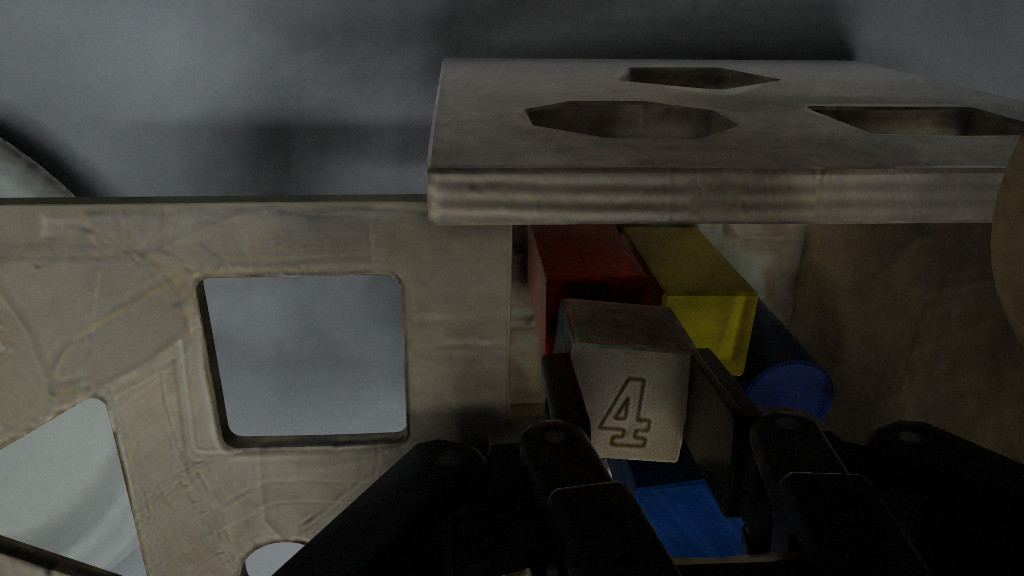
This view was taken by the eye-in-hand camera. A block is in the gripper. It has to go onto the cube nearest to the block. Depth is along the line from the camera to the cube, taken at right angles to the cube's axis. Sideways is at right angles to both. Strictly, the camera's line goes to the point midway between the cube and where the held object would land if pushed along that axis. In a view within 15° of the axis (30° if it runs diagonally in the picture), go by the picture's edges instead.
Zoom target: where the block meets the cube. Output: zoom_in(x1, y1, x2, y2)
zoom_in(470, 200, 710, 440)
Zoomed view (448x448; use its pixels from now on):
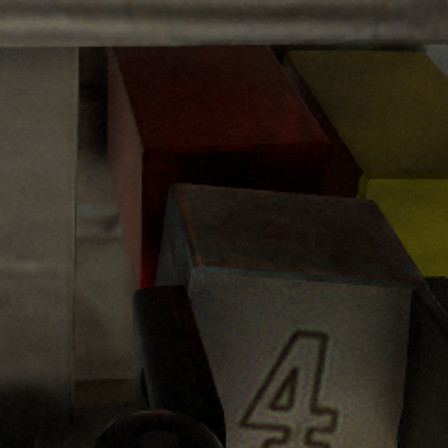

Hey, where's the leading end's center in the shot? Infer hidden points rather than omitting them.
(257, 284)

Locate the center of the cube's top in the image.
(234, 232)

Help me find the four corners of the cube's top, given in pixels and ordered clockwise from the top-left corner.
(141, 149), (334, 142), (321, 309), (139, 317)

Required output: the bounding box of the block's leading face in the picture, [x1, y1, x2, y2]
[142, 180, 376, 382]

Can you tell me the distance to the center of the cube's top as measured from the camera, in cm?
20.9 cm

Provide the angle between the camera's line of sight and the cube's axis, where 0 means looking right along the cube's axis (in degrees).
29°

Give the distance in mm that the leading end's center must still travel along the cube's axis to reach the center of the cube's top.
16.7 mm

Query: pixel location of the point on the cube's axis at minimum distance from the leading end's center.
(255, 285)

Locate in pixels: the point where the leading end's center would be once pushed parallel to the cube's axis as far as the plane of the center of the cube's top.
(236, 231)

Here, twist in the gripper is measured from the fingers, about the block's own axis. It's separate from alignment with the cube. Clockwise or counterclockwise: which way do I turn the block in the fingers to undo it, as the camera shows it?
counterclockwise

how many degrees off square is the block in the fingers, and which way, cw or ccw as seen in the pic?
8° cw

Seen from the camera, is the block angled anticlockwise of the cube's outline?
No

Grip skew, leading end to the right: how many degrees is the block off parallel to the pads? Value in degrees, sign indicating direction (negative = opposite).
-1

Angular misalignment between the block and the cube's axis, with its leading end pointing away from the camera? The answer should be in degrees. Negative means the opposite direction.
4

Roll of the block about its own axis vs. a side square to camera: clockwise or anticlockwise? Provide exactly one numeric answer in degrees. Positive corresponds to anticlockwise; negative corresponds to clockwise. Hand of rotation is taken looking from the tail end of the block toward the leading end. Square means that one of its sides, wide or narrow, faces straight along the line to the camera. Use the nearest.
-27
